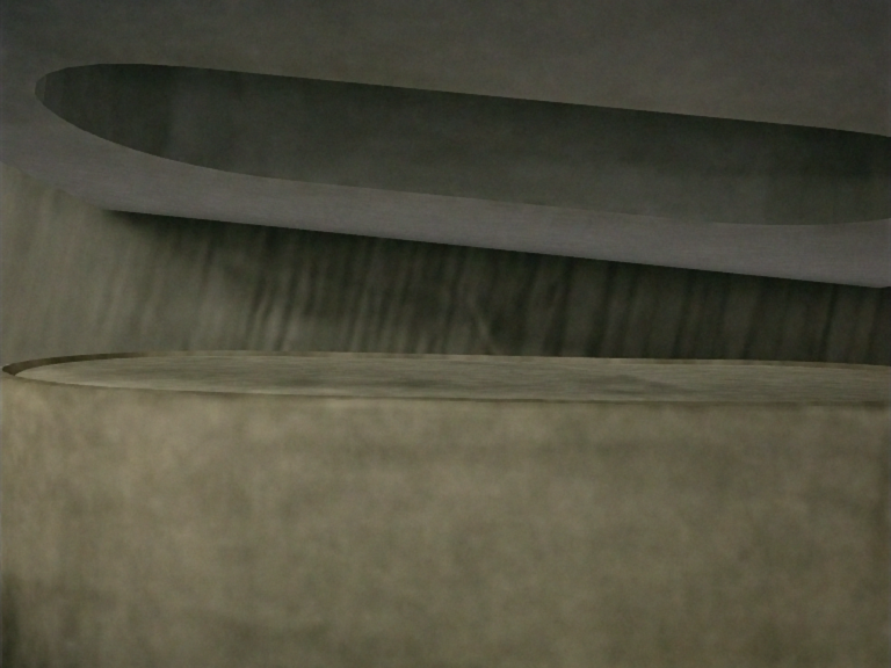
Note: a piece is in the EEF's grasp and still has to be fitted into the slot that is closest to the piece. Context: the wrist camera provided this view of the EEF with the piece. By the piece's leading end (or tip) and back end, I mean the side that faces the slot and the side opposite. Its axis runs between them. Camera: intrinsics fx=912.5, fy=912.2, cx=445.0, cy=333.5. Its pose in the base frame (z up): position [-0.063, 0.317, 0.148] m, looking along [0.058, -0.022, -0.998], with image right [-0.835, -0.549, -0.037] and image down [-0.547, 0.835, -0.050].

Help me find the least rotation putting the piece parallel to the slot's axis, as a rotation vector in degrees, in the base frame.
[5, 3, -5]
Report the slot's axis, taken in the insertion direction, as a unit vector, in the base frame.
[0.46, -0.89, 0.00]
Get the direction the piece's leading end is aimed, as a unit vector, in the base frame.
[0.53, -0.84, 0.10]
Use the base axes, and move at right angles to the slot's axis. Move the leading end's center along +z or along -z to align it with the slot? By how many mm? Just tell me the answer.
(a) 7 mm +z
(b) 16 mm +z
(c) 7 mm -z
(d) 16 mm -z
c
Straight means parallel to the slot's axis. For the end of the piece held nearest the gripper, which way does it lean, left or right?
right
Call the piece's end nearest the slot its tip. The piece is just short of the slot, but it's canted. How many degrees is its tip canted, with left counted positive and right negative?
+5°
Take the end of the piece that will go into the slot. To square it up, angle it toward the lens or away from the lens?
Away from the lens
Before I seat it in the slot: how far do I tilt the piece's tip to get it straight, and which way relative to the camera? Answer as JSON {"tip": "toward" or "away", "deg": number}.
{"tip": "away", "deg": 6}
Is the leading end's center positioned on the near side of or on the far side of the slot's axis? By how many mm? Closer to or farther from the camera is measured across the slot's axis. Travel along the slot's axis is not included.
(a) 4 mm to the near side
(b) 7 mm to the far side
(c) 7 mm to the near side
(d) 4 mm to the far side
c
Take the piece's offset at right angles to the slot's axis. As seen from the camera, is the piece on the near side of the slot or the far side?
near
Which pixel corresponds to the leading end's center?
(499, 367)
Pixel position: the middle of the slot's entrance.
(496, 160)
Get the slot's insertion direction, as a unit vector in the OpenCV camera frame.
[0.11, -0.99, 0.05]
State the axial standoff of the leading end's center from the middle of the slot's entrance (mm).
17 mm
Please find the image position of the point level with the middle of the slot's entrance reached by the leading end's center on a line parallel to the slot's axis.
(523, 138)
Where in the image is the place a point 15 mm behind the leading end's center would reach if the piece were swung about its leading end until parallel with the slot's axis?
(478, 571)
